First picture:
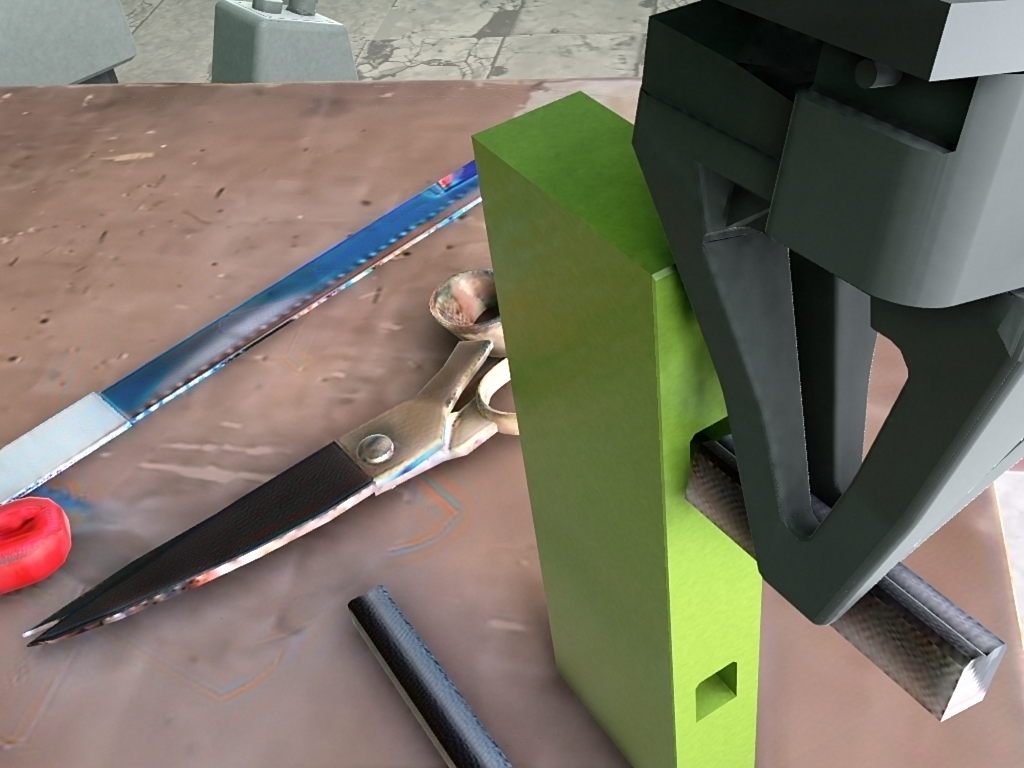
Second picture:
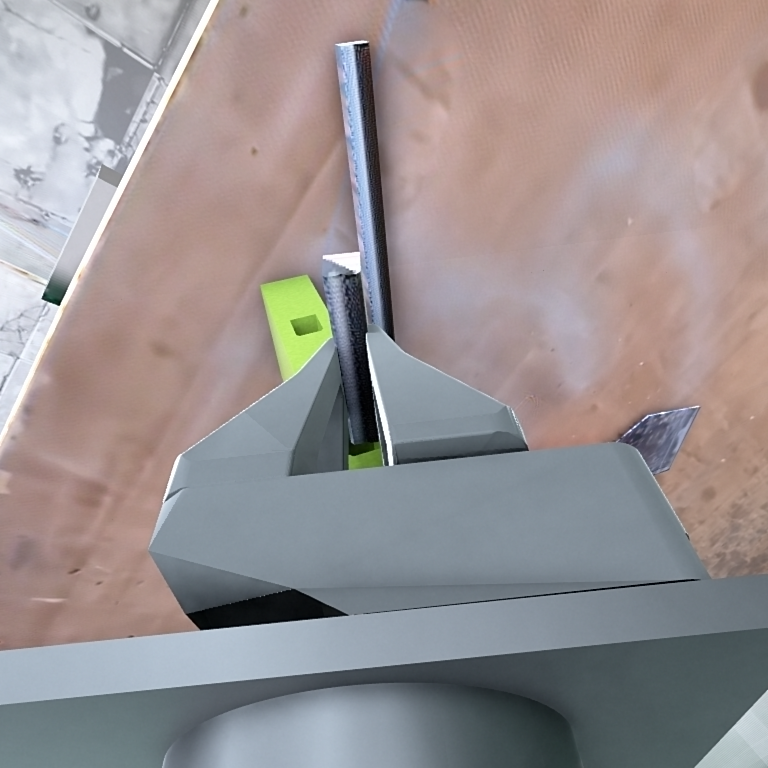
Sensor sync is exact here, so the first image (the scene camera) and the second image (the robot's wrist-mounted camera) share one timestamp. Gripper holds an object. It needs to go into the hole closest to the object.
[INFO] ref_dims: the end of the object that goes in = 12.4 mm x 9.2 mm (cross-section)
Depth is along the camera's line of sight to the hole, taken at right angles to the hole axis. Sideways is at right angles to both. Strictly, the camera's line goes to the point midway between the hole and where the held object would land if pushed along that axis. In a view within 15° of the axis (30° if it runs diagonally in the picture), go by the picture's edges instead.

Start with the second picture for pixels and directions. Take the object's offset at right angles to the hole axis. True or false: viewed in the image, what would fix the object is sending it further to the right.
False
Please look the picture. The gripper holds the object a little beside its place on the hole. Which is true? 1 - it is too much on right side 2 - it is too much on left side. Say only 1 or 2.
1
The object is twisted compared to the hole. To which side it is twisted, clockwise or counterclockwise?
Clockwise
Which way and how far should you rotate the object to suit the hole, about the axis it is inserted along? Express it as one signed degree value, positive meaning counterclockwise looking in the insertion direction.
+16°
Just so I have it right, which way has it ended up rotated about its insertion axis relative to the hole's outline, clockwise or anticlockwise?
Clockwise
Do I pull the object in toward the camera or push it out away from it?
Pull it in toward the camera, 1.5 mm.
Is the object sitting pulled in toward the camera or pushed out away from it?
Pushed out away from the camera, 1.5 mm.
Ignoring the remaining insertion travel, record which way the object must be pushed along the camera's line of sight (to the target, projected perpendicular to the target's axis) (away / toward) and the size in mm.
Toward, 1.5 mm
